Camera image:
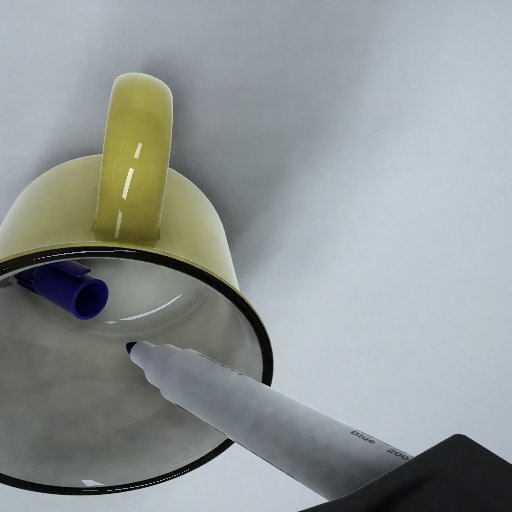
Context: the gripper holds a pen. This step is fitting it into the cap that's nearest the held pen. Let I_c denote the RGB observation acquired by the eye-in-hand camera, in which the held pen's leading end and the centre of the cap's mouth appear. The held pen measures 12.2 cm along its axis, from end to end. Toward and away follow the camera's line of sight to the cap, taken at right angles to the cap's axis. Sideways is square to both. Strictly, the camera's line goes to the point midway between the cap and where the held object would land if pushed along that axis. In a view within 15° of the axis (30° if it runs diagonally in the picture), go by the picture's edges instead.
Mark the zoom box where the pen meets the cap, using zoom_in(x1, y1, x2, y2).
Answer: zoom_in(0, 210, 230, 440)
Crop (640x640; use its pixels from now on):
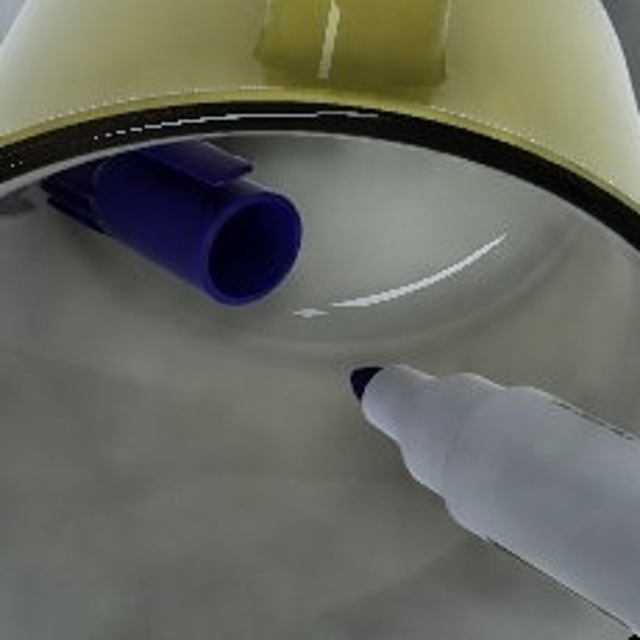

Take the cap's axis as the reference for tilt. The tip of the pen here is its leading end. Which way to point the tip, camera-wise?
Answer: Toward the camera.

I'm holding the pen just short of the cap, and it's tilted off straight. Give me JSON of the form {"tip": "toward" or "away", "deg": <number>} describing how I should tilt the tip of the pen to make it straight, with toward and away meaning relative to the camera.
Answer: {"tip": "toward", "deg": 13}
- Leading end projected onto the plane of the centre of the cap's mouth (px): (221, 298)
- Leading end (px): (355, 375)
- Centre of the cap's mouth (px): (253, 249)
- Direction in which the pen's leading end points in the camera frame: [-0.73, -0.16, 0.66]
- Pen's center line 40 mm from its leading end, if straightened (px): (619, 528)
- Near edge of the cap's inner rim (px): (219, 229)

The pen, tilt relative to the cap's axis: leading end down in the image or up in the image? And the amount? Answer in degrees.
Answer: Down, 1°
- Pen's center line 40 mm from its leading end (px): (578, 499)
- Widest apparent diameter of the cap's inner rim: 106 px
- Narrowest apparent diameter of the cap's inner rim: 75 px
